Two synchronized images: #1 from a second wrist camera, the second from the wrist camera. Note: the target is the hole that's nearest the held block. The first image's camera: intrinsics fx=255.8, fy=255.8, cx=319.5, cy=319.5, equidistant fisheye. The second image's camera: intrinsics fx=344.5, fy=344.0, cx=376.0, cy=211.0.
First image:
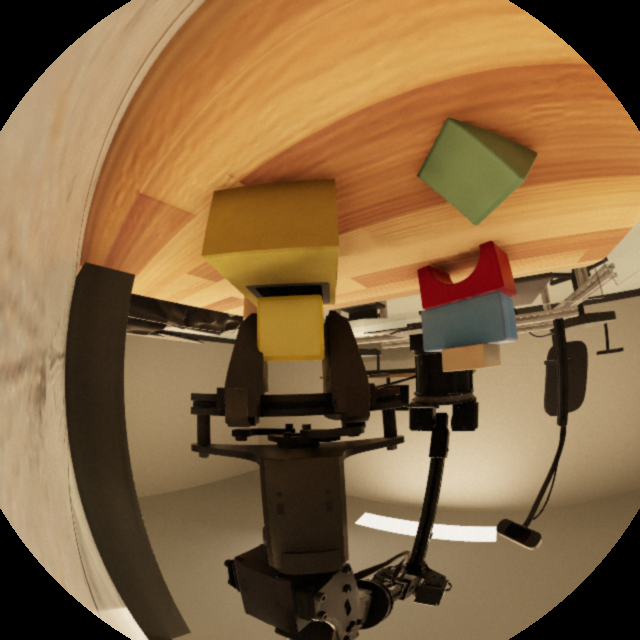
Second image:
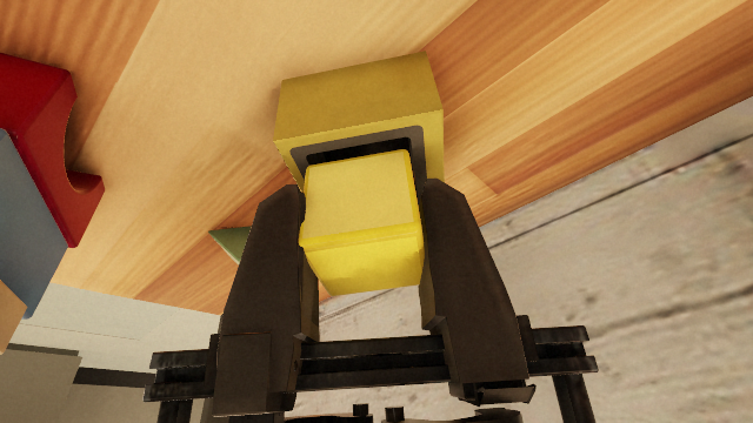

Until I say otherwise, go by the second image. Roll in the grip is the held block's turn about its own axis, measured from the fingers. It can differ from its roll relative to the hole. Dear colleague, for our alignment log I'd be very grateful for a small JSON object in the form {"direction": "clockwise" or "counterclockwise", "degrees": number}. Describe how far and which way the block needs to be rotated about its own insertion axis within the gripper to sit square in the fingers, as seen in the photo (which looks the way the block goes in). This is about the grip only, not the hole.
{"direction": "clockwise", "degrees": 9}
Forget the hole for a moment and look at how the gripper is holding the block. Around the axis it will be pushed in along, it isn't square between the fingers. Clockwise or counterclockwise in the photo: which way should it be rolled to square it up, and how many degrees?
clockwise, 9 degrees
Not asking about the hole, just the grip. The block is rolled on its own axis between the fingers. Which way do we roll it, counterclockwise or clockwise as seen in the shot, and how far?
Clockwise, 9°
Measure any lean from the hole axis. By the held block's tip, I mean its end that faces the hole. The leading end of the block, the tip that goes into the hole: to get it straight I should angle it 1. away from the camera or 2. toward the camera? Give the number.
2
